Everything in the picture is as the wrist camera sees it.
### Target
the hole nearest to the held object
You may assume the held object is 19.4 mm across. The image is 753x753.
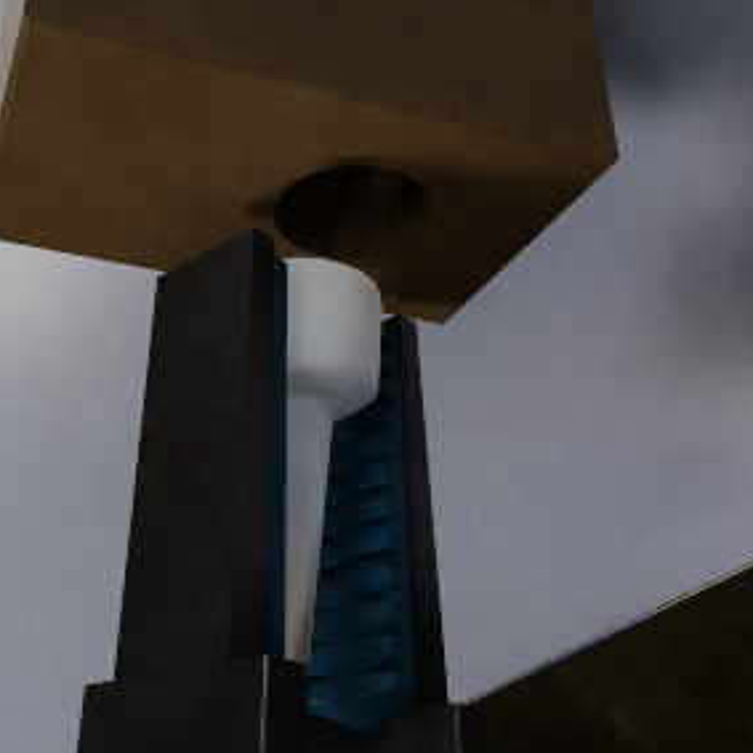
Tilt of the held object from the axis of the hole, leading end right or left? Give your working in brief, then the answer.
Leading end at (304, 294)
30 mm back along its center line: (293, 521)
If it were straight, that would be at (308, 518)
The difference has a component of 15.7 px left
At about 8.64 px/mm, that's 15.7 / 8.64 = 1.8 mm
Its rear end leans asin(1.8 / 30) = 3° that way, so its leading end points right
Answer: Right

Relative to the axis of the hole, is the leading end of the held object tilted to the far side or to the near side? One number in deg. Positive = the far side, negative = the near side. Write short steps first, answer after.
Leading end at (304, 294)
30 mm back along its center line: (293, 521)
If it were straight, that would be at (308, 518)
The difference has a component of 3.8 px to the far side
At about 2.86 px/mm, that's 3.8 / 2.86 = 1.3 mm
Its rear end leans asin(1.3 / 30) = 2° that way, so its leading end points to the near side
Answer: -2

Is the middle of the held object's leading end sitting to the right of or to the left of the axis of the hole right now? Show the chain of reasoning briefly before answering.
Leading end at (304, 294), hole at (352, 214)
Gap along the axis ≈ 11.9 mm
Pushed straight in, it lands at (303, 217)
Its miss has a component of 49.2 px left
Scale that way ≈ 7.6 px/mm
Offset = 49.2 / 7.6 = 6.5 mm
Answer: Left

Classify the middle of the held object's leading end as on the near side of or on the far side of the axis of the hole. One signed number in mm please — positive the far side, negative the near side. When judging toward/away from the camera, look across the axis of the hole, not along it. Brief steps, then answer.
Leading end at (304, 294), hole at (352, 214)
Gap along the axis ≈ 11.9 mm
Pushed straight in, it lands at (303, 217)
Its miss has a component of 1.1 px to the far side
Scale that way ≈ 4.32 px/mm
Offset = 1.1 / 4.32 = 0.3 mm
Answer: 0.3

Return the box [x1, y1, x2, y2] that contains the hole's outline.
[273, 165, 432, 256]

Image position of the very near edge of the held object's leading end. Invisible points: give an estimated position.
(301, 256)

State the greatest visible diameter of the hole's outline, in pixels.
160

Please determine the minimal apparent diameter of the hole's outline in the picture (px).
91
